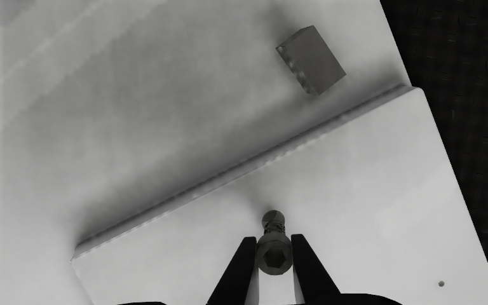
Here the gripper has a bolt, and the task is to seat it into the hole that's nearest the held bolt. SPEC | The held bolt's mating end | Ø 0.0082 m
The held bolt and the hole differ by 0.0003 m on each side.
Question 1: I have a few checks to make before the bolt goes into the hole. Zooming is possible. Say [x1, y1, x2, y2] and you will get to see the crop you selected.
[240, 180, 340, 280]
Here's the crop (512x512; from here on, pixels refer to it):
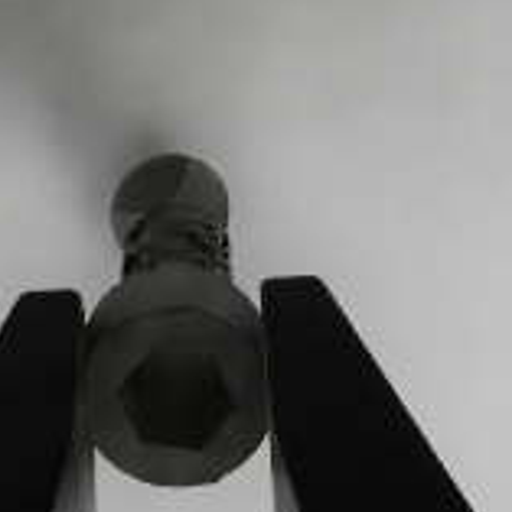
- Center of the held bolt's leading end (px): (177, 253)
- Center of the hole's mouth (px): (170, 212)
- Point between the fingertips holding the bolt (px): (155, 338)
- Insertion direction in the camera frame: [-0.16, -0.16, 0.97]
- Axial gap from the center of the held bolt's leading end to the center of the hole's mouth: 1.1 mm
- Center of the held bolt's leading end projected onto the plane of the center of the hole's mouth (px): (174, 248)
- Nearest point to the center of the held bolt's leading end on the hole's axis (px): (173, 216)

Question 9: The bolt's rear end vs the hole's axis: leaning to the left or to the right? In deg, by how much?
Left, 12.7°

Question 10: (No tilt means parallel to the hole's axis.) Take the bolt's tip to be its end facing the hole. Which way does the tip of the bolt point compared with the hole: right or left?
Right

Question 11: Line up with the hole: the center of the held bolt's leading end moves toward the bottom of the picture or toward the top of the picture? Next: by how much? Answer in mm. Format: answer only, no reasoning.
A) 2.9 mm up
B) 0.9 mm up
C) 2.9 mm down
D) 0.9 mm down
A

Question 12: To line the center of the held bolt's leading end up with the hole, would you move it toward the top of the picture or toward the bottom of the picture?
Up
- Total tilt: 12.7°
